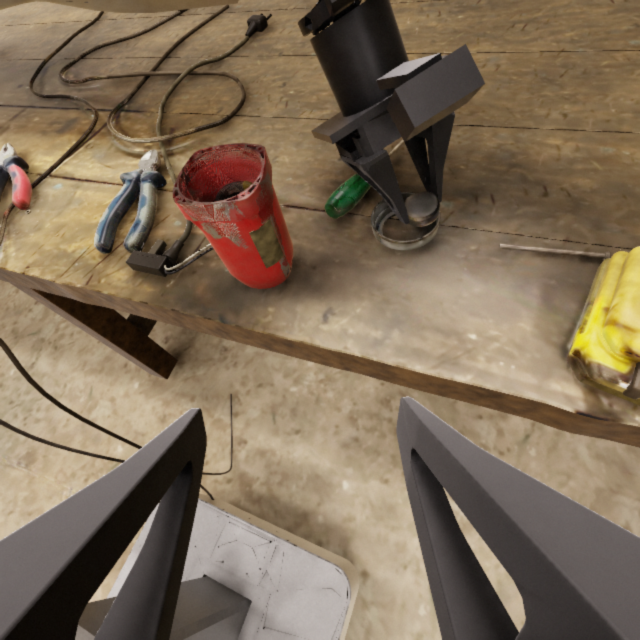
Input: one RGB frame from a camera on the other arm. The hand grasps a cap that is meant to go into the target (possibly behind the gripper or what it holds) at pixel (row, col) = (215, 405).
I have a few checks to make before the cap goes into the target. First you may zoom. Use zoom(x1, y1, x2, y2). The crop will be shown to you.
zoom(340, 120, 520, 300)
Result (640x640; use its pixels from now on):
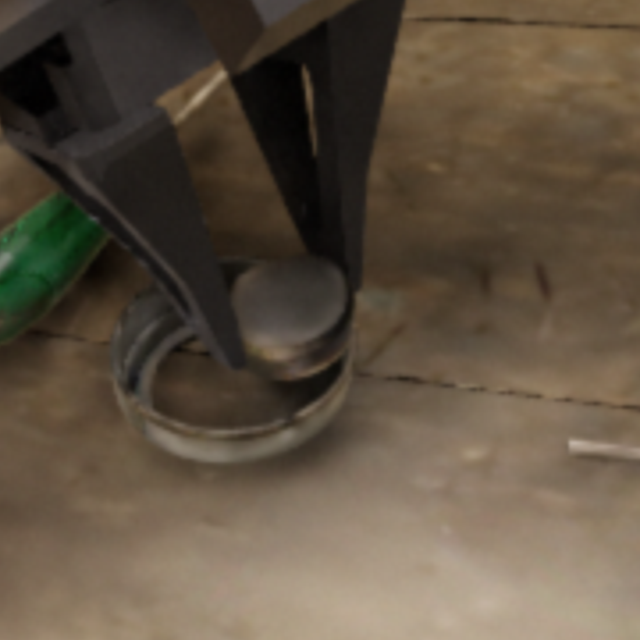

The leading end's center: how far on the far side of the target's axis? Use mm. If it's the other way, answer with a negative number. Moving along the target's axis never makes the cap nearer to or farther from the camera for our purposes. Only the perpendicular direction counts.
-1.1

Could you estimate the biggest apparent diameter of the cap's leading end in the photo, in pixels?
131 px

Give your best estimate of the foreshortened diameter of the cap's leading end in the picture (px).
99 px

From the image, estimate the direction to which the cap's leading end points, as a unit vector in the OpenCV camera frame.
[0.31, 0.39, 0.86]

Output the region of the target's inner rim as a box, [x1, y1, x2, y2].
[117, 260, 350, 428]

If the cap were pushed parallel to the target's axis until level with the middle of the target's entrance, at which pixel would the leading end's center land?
[288, 343]

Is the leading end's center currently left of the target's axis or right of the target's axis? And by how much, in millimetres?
Right, 14.4 mm

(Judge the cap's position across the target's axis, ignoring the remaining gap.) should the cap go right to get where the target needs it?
no

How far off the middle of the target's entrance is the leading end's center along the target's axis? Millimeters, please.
4.9 mm

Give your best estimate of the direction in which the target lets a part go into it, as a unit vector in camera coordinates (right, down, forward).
[0.18, 0.49, 0.85]

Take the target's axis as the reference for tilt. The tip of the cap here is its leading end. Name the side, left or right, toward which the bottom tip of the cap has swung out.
right

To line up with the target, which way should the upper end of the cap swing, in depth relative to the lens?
Away from the lens

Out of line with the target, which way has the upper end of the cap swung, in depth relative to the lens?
Toward the lens

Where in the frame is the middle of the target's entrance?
[231, 341]

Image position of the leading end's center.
[289, 329]
